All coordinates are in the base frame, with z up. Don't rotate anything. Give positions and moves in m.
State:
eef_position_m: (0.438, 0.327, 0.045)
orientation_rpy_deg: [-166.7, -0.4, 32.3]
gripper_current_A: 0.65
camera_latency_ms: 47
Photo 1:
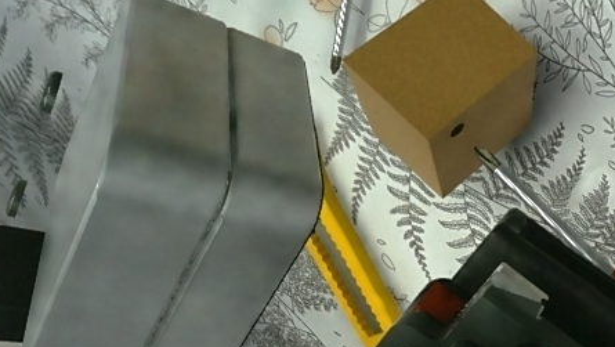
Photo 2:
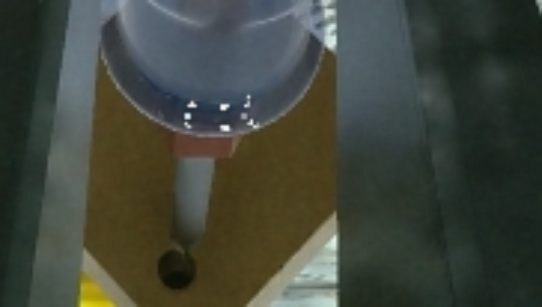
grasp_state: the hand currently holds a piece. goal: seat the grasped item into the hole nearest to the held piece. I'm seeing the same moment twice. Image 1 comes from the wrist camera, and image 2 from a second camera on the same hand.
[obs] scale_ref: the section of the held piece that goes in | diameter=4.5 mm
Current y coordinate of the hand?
0.327
